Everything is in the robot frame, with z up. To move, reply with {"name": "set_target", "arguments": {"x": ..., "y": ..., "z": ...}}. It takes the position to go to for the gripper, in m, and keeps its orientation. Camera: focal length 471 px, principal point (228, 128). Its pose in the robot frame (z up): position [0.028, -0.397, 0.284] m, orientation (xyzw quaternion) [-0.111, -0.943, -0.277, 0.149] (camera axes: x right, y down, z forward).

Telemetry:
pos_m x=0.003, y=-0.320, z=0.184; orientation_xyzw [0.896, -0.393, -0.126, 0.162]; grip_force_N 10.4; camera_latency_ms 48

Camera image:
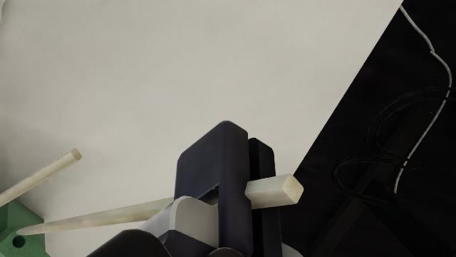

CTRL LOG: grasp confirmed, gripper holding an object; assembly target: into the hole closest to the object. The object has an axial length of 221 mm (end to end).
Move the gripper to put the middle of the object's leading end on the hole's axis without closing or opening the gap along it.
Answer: {"name": "set_target", "arguments": {"x": 0.004, "y": -0.316, "z": 0.187}}
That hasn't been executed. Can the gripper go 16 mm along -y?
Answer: {"name": "set_target", "arguments": {"x": 0.003, "y": -0.336, "z": 0.184}}
